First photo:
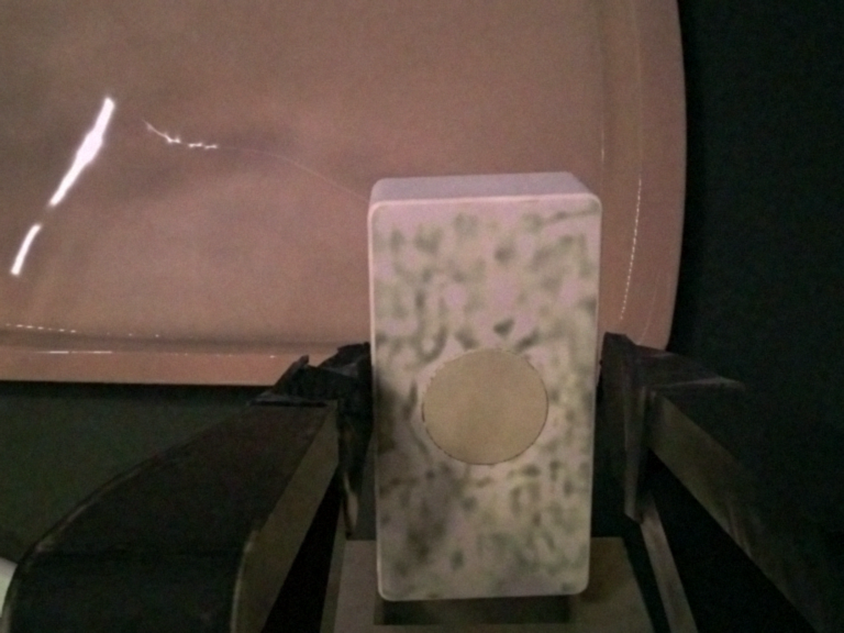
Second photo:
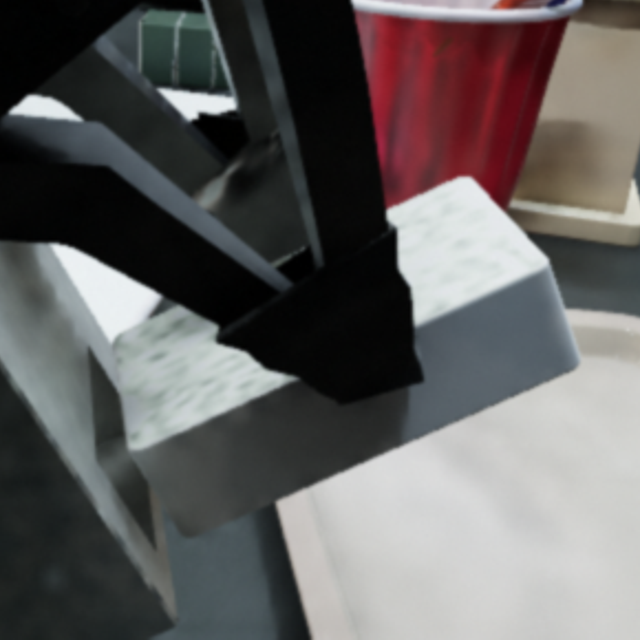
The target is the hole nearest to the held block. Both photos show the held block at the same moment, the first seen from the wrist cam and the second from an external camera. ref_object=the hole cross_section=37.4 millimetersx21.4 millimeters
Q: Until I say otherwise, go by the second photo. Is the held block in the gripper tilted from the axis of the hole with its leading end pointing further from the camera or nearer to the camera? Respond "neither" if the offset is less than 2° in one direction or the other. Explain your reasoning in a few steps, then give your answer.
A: If it were straight, the held block would be seen about 79° from end-on
It's seen about 80° from end-on
Its tail end leans 80 - 79 = 1° further from the camera, so its leading end points nearer to the camera
So: neither
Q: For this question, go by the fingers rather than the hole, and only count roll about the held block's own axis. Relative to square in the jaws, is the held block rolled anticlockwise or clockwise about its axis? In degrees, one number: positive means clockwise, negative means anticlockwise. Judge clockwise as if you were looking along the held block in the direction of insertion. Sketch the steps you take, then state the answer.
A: Across its leading end, its midline runs from (117, 390) to (169, 475)
Square in the fingers, that would run from (117, 389) to (169, 476)
So it's rolled about 2° anticlockwise
So: -2
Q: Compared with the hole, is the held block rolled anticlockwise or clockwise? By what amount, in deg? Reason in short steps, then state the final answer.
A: Across its leading end, its midline runs from (117, 390) to (169, 475)
Matched to the hole, that would run from (117, 389) to (169, 476)
So it's rolled about 2° anticlockwise
So: anticlockwise, 2°
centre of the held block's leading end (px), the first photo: (479, 565)
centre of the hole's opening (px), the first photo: (476, 586)
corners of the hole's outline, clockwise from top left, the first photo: (379, 554), (569, 552), (586, 623), (372, 625)
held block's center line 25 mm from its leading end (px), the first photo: (477, 442)
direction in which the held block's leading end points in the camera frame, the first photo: [0.03, 0.95, 0.31]
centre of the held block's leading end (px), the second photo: (144, 434)
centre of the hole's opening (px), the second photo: (120, 442)
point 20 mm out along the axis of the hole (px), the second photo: (222, 393)
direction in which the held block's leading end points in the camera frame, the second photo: [-0.90, 0.43, 0.11]
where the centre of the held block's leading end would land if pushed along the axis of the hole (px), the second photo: (121, 445)
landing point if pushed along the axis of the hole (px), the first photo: (479, 585)
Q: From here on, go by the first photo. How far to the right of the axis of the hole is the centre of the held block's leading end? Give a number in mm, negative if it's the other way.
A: 0.4
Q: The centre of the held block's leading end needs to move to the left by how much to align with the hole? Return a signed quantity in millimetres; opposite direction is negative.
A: 0.4
